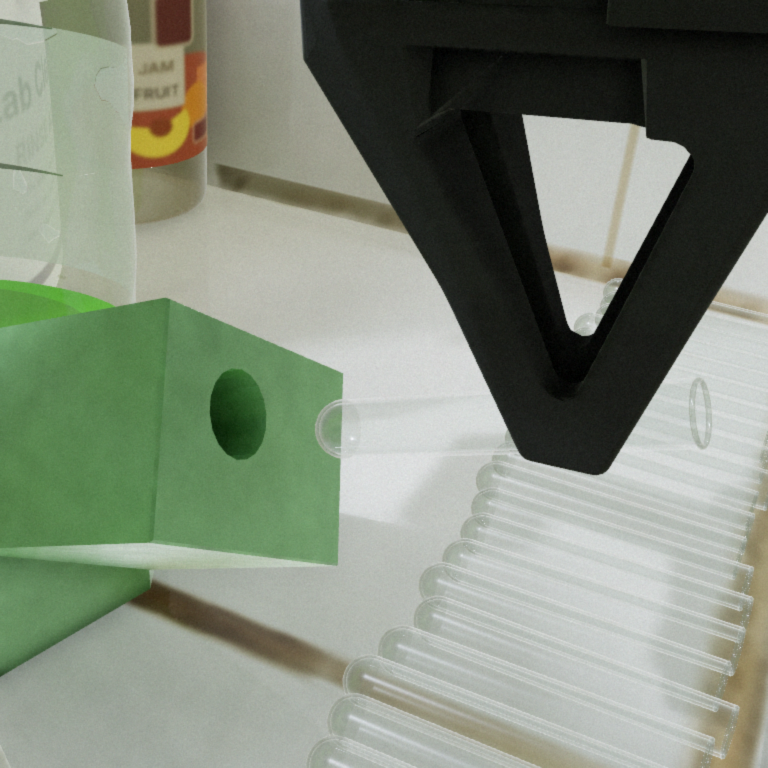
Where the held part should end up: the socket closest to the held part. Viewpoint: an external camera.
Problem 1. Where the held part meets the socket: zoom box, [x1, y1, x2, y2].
[130, 260, 510, 640]
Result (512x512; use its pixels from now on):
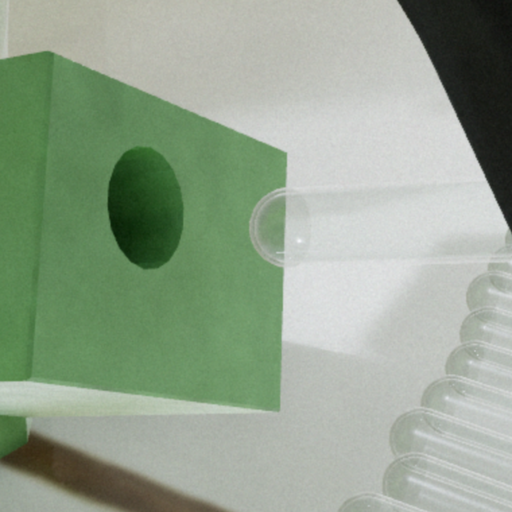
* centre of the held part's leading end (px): (256, 229)
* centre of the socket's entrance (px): (147, 207)
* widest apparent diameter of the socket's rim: 123 px
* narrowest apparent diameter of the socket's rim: 75 px
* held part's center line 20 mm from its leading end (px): (378, 223)
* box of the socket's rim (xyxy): [108, 146, 183, 269]
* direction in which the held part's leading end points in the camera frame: [-0.86, 0.06, 0.51]
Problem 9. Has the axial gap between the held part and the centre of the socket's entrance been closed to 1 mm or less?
no
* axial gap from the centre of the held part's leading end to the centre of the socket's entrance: 10.5 mm
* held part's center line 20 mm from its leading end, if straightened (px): (380, 217)
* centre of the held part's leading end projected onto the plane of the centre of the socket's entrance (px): (195, 234)
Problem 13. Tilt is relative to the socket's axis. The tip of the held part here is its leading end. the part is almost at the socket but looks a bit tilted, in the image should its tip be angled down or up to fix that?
its tip should be angled down.
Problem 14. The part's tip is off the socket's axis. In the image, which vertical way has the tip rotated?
Up
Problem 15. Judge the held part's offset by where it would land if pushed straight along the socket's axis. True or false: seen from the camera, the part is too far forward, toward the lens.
False
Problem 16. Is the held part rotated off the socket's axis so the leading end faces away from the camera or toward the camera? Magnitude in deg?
2° away
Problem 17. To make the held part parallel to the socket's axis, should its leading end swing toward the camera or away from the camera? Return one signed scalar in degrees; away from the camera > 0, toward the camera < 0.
-2
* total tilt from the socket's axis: 3°
